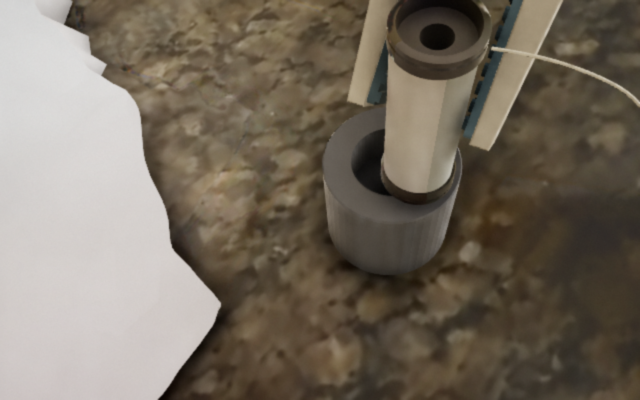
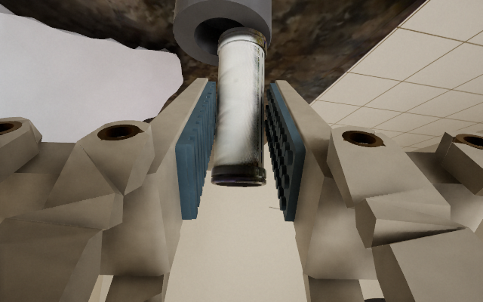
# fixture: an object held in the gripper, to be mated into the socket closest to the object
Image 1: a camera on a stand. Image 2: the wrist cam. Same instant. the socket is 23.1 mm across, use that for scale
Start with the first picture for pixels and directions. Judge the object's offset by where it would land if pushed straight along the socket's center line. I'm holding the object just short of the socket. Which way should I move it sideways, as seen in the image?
Left.
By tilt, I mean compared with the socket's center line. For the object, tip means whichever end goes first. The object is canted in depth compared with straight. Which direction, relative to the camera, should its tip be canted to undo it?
Toward the camera
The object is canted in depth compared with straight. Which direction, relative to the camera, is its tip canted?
Away from the camera
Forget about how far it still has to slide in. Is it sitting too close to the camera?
Yes
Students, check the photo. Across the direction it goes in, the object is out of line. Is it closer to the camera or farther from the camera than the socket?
Closer
